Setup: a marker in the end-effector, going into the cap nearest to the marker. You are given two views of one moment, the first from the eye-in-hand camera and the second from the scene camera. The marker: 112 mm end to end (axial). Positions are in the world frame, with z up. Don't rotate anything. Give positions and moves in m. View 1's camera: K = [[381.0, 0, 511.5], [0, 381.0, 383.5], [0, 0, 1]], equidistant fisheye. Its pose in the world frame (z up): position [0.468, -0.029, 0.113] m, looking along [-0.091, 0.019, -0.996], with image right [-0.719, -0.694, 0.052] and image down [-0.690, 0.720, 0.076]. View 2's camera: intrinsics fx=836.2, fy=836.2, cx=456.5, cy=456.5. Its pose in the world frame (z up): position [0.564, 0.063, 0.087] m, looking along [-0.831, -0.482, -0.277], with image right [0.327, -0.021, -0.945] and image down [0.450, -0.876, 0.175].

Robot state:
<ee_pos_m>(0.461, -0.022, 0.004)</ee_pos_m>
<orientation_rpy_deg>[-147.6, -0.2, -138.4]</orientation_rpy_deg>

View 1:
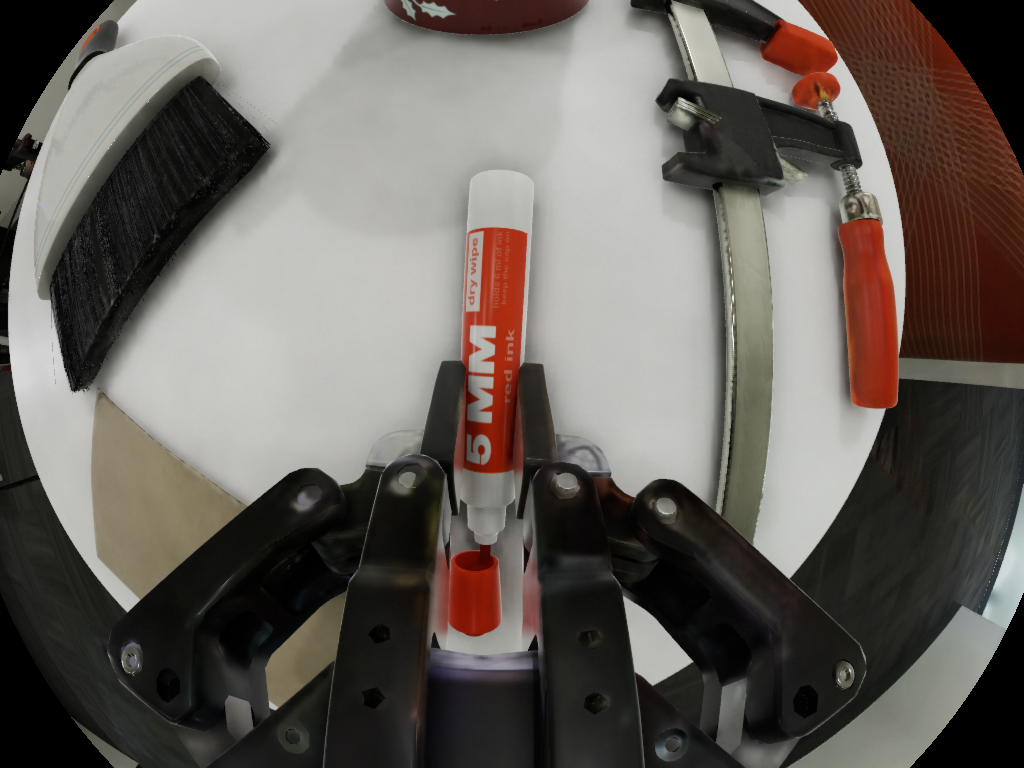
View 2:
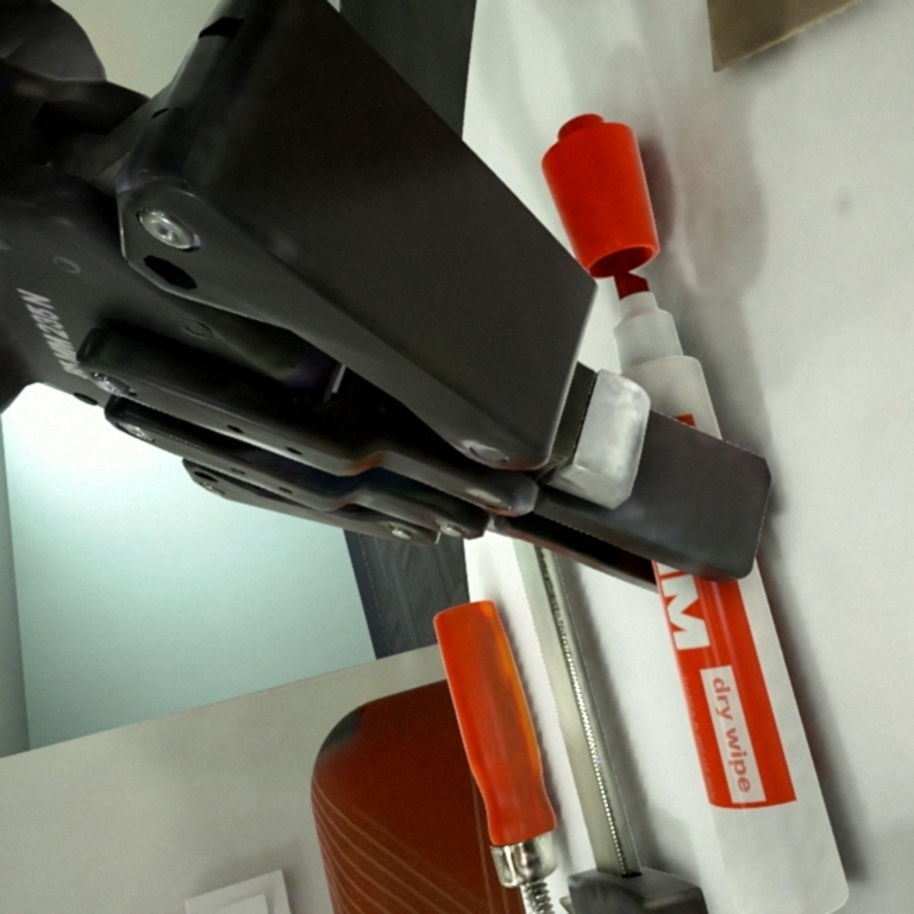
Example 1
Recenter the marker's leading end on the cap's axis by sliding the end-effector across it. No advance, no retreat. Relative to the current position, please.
(0.002, 0.002, 0.002)
